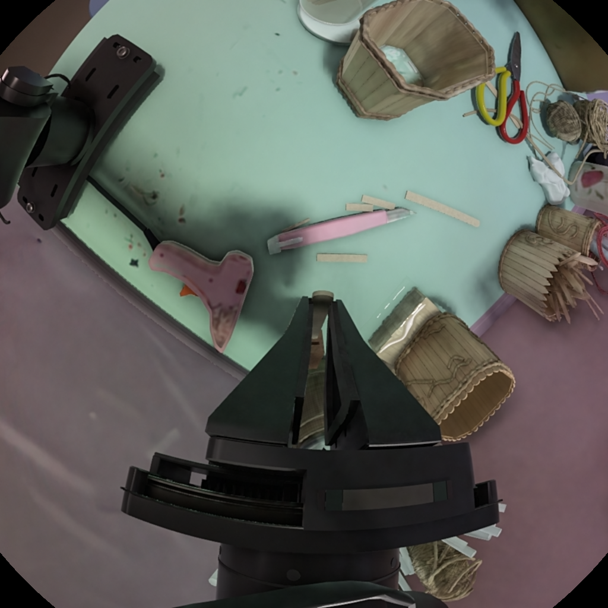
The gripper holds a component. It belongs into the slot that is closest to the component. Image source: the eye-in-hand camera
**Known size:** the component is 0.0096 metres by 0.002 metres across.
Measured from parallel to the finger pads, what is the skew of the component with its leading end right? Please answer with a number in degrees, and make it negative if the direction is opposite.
0.0

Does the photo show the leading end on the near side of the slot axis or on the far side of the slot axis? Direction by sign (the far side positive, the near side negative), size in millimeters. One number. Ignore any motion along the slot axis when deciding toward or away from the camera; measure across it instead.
-5.8

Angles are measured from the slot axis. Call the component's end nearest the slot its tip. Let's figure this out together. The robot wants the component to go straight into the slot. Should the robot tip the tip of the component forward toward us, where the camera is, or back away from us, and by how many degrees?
Forward toward us, 15.5 degrees.

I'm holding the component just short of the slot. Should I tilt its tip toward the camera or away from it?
Toward the camera.

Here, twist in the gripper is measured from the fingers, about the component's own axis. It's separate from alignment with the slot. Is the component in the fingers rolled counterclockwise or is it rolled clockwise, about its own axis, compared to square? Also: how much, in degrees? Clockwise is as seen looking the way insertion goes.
0.0 degrees

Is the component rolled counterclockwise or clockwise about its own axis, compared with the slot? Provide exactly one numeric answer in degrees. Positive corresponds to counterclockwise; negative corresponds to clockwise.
-7.4

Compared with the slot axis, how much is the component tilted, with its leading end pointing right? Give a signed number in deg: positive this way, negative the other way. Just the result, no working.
0.1
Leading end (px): (311, 337)
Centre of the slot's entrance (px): (313, 343)
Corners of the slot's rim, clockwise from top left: (307, 341), (319, 341), (319, 344), (308, 345)
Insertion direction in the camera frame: [-0.11, 0.52, 0.85]
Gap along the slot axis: 22.1 mm
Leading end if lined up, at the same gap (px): (317, 333)
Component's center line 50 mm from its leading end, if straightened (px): (321, 306)
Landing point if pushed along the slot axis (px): (307, 347)
